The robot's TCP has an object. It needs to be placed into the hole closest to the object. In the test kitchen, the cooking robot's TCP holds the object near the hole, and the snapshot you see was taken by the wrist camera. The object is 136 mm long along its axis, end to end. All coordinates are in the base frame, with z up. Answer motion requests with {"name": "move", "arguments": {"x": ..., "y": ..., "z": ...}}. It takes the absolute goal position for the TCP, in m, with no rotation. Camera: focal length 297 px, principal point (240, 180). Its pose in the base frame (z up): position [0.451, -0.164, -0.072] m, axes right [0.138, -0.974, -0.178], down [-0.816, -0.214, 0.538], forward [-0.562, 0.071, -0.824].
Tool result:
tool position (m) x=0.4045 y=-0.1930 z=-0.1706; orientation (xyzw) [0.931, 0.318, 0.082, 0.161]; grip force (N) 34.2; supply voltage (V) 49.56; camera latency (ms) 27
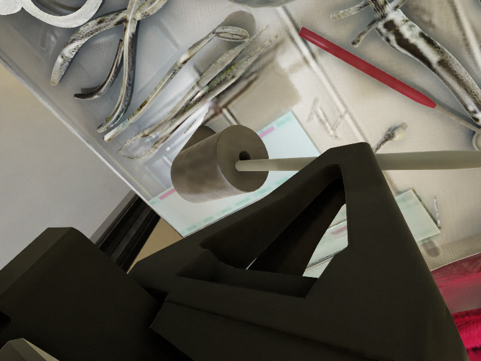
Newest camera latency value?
27 ms
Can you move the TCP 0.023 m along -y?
{"name": "move", "arguments": {"x": 0.4045, "y": -0.2160, "z": -0.1706}}
